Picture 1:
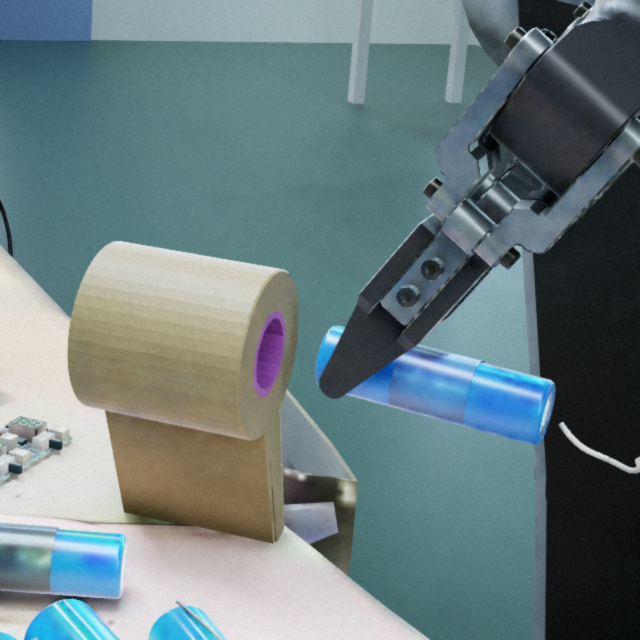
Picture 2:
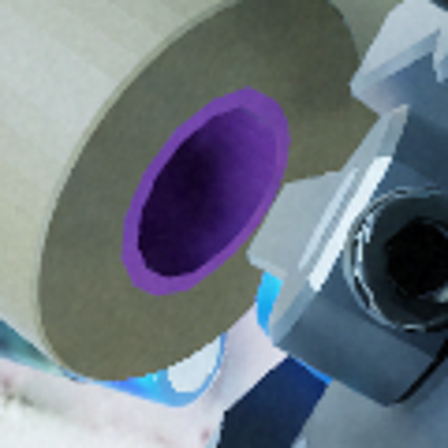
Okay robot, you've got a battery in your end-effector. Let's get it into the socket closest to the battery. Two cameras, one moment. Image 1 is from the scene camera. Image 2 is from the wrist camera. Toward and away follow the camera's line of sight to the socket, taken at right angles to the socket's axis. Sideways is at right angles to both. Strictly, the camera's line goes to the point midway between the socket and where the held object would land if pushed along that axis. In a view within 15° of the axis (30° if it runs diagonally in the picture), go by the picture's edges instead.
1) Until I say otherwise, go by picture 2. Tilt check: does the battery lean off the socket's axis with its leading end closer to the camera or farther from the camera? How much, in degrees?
4° closer
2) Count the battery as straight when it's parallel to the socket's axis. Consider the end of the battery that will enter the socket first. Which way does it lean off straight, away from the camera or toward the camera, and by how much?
Toward the camera, 4°
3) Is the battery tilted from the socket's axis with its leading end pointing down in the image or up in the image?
Up
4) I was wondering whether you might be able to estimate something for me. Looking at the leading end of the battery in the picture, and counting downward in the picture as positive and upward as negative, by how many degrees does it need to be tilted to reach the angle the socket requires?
+2°
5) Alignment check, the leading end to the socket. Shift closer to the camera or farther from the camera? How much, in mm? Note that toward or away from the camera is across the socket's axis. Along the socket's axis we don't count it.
3 mm farther
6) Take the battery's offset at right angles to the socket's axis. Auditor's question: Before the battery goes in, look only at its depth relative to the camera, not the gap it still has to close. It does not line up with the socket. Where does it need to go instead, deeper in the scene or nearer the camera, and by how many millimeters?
Deeper in the scene, 3 mm
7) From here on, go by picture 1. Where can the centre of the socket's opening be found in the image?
(269, 355)
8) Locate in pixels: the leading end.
(326, 355)
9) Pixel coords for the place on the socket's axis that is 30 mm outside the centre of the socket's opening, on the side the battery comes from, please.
(371, 374)
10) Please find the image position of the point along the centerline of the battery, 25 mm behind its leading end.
(410, 377)
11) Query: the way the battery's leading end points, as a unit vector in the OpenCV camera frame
[-0.92, -0.24, 0.30]
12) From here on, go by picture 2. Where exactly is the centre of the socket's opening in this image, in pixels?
(211, 193)
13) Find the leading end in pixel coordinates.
(311, 259)
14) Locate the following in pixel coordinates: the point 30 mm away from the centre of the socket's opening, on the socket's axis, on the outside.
(418, 339)
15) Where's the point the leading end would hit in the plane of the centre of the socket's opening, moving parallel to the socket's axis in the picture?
(202, 182)
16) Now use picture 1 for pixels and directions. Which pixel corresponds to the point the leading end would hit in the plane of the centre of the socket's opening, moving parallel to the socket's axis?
(271, 345)
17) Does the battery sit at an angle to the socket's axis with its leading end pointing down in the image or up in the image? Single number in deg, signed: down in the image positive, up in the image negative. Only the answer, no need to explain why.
-4
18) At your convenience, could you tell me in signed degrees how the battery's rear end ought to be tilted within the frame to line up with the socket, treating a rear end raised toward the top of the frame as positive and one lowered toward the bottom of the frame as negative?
+4°
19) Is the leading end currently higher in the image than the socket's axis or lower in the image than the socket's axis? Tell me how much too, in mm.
3 mm higher
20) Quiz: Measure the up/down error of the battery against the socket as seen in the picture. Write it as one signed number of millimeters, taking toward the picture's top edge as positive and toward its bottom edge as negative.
+3 mm
